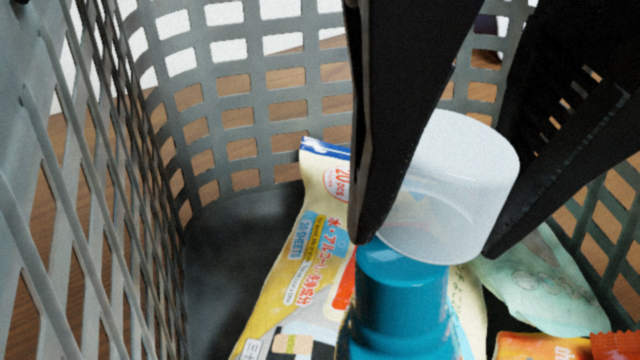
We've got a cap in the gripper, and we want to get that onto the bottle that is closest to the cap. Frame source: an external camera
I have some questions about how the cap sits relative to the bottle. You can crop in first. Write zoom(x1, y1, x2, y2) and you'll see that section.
zoom(310, 90, 530, 310)
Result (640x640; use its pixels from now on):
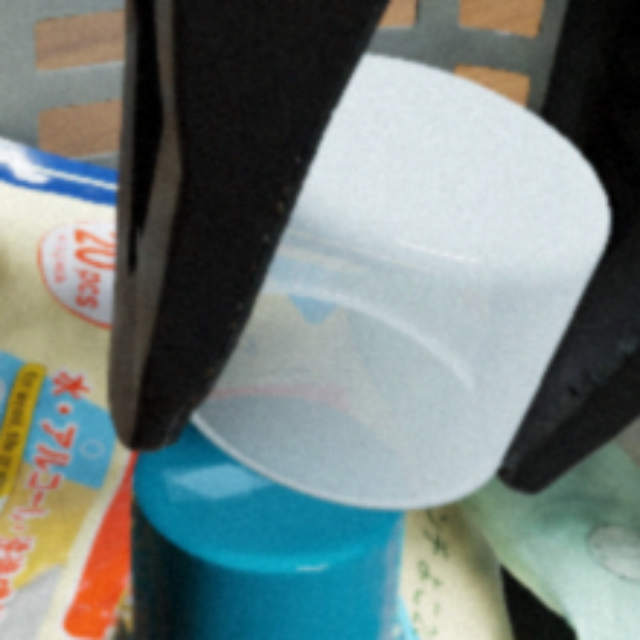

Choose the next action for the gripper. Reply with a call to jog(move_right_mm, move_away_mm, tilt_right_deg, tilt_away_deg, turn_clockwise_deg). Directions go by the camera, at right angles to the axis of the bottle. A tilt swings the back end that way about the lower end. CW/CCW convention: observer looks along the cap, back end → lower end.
jog(-5.1, -1.0, -14, -2, 0)

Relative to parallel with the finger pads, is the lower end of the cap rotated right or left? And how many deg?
right, 1 degree
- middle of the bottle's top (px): [269, 470]
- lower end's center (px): [330, 391]
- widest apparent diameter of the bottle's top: 275 px
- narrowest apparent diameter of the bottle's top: 176 px
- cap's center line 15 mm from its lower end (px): [381, 259]
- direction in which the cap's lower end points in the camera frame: [-0.22, 0.80, 0.55]
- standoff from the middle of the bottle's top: 9 mm
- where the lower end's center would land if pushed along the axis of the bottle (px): [324, 468]
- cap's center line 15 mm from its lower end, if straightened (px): [339, 256]
